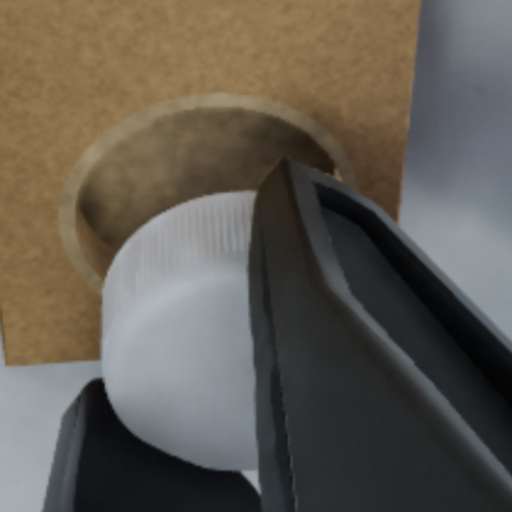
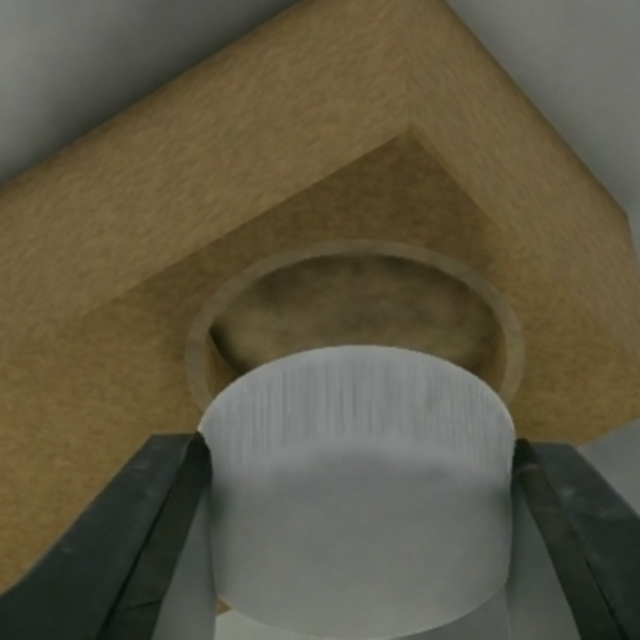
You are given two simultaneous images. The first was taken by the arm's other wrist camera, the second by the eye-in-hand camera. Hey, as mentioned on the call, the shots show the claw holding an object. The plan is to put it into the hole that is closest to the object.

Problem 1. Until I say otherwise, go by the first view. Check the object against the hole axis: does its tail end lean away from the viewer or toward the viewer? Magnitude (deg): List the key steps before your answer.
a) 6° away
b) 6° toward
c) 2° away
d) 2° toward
Leading end at (242,300)
10 mm back along its center line: (247,368)
If it were straight, that would be at (253,370)
The difference has a component of 2.9 px toward the viewer
At about 7.18 px/mm, that's 2.9 / 7.18 = 0.4 mm
Its tail end leans asin(0.4 / 10) = 2° that way, so its leading end points away from the viewer
=> d
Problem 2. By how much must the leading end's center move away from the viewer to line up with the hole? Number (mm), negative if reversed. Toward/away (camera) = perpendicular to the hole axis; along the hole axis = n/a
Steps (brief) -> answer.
The first view: leading end at (242,300), hole at (211,216)
The second view: leading end at (355,447), hole at (355,364)
Let g be the gap along the axis, d the offset away from the first view's camera, and s the offset to the right in the first view
s ≈ 1.9 mm
In the first view it looks 8.9 mm out along the axis: 0.64 g + 0.76 d - 0.01 s = 8.9
In the second view it looks 7.2 mm out along the axis: 0.73 g - 0.45 d - 0.51 s = 7.2
Solving: g = 12.1 mm, d = 1.5 mm
=> -1.5
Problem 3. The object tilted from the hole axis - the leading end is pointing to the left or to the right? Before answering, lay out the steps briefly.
Leading end at (242,300)
10 mm back along its center line: (247,368)
If it were straight, that would be at (253,370)
The difference has a component of 5.4 px to the left
At about 10.36 px/mm, that's 5.4 / 10.36 = 0.5 mm
Its tail end leans asin(0.5 / 10) = 3° that way, so its leading end points to the right
=> Right
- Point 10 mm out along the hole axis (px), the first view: (220,279)
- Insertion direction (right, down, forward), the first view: [-0.16, -0.64, 0.75]
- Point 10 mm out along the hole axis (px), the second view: (357,446)
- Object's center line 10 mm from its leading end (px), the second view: (358,545)
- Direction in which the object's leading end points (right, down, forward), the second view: [-0.03, -0.68, 0.74]
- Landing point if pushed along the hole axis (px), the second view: (352,346)
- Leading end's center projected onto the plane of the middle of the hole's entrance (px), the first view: (230,224)
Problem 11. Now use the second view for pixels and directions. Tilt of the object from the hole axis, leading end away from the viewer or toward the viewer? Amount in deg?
Toward, 4°
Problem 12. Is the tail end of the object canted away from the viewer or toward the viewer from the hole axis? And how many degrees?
Away, 4°
